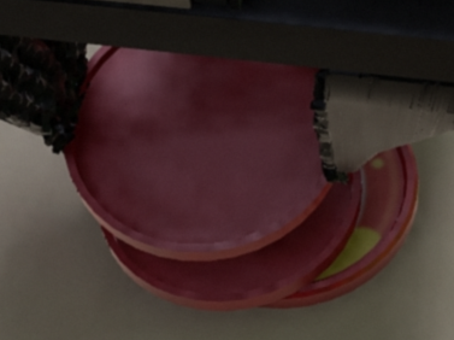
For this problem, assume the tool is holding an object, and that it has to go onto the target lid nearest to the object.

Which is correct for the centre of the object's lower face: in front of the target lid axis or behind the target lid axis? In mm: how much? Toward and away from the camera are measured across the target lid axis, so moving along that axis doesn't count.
behind, 1 mm

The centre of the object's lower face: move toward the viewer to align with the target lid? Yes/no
yes

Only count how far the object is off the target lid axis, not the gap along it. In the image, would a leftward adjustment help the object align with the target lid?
No

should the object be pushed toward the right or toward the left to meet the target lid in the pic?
toward the right

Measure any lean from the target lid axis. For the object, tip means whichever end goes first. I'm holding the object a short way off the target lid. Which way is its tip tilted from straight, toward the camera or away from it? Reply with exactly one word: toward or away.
away

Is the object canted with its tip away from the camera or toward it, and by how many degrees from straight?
Tip away from the camera, 7°
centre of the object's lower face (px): (204, 134)
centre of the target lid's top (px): (226, 183)
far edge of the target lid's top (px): (203, 80)
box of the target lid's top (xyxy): [96, 77, 360, 301]
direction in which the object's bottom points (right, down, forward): [0.15, 0.37, 0.92]
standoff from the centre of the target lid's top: 15 mm
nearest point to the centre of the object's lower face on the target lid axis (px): (216, 136)
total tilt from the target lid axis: 7°
